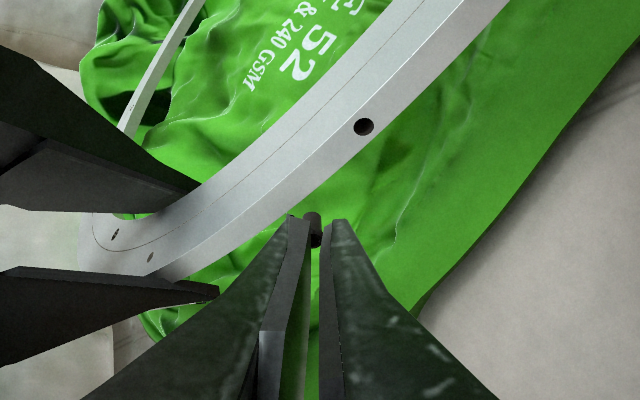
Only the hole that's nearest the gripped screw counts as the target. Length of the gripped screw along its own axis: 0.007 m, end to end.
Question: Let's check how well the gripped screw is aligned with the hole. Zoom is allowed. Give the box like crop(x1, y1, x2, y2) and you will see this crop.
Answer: crop(220, 70, 430, 280)
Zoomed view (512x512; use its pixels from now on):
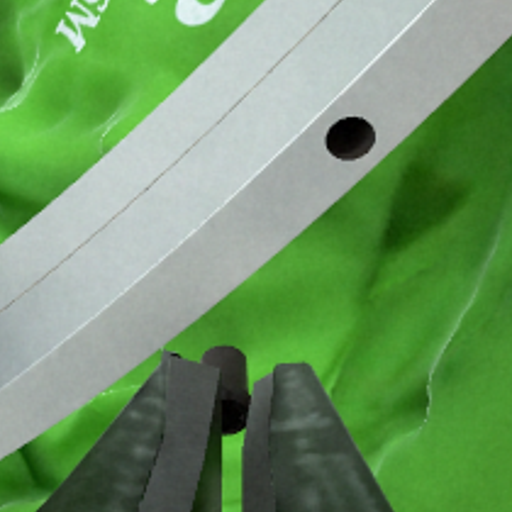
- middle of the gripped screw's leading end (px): (223, 363)
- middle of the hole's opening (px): (350, 138)
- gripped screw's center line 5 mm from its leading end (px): (224, 401)
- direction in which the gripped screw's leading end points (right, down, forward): [-0.03, -0.62, 0.78]
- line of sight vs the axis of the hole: 32 deg
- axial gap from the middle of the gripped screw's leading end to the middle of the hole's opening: 1.2 cm
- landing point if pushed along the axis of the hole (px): (214, 283)
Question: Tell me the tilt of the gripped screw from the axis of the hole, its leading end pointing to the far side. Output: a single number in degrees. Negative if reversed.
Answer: +1
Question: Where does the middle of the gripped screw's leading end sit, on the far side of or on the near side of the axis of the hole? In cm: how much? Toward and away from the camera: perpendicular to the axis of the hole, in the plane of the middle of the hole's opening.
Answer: 1.3 cm to the far side
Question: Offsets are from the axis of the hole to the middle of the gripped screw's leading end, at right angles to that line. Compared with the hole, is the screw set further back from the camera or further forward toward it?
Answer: Further back
